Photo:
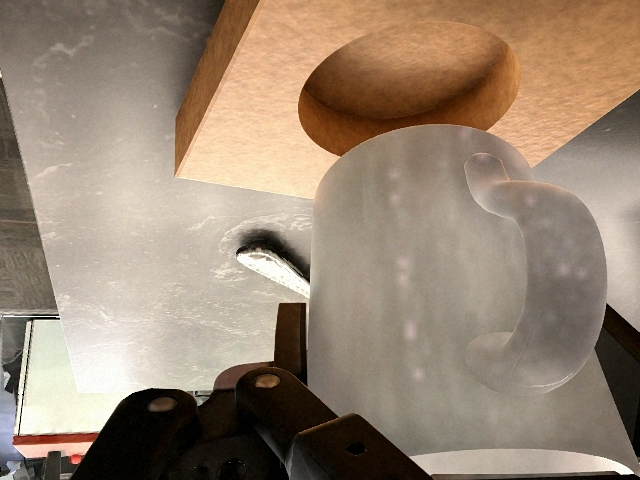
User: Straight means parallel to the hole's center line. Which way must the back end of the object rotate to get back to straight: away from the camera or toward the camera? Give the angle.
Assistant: Away from the camera, 11°

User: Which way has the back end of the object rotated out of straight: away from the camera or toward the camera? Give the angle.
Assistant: Toward the camera, 11°

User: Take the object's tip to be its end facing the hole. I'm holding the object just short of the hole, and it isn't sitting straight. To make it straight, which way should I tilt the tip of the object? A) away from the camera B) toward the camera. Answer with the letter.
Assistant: B

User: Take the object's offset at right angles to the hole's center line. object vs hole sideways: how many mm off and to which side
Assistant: 1.0 mm, left

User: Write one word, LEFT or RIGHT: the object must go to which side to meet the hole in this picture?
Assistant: RIGHT
